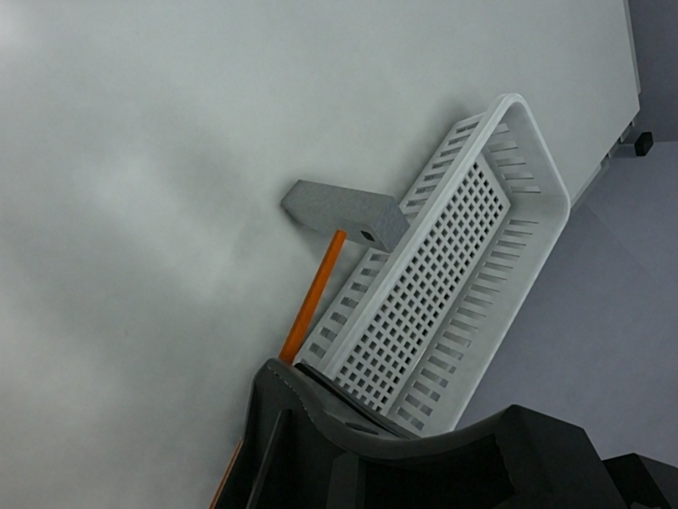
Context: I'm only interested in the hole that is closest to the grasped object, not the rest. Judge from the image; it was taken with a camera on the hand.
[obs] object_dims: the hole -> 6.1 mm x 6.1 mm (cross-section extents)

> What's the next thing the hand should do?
Swing the grasped object's tail end 13.6 degrees to the left and 7.7 degrees nearer to the camera, pivoting on its leading end. Turn it 13.1 degrees clockwise, as seen from its tail end. Shift the grasped object 9.5 mm to the right and 2.7 mm further from the camera. Then push it straight in.

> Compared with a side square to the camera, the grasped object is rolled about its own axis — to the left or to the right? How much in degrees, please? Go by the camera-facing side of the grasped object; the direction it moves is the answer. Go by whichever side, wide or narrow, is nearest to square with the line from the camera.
Hard to tell from this view: somewhere between 10.0 degrees right and 54.0 degrees right. I'd look again from closer, or from another side.

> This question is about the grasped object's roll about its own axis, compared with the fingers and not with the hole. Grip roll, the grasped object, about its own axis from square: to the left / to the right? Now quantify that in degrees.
Can't tell exactly from this view: somewhere between 13.0 degrees left and 31.0 degrees right. A closer look or another angle would help.
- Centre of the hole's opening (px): [367, 236]
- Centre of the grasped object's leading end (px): [341, 231]
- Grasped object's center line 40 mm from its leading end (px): [300, 324]
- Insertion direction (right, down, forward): [0.59, -0.77, 0.27]
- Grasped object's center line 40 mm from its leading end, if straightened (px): [279, 312]
